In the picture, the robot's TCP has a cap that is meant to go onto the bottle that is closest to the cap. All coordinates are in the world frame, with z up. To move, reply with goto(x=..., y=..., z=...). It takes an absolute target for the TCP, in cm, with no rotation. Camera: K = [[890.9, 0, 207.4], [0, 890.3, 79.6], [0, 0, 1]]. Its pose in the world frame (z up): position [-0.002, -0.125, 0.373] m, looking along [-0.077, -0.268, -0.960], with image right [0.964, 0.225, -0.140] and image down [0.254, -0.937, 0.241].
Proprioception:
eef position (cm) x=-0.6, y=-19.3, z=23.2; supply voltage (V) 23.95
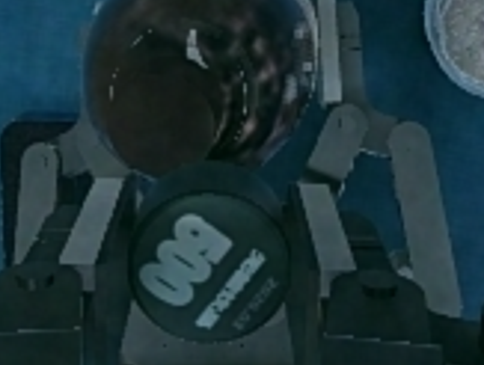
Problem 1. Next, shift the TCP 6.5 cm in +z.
goto(x=-0.6, y=-19.3, z=29.7)
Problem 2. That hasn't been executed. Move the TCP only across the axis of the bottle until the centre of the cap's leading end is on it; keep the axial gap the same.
goto(x=-2.3, y=-18.7, z=23.2)
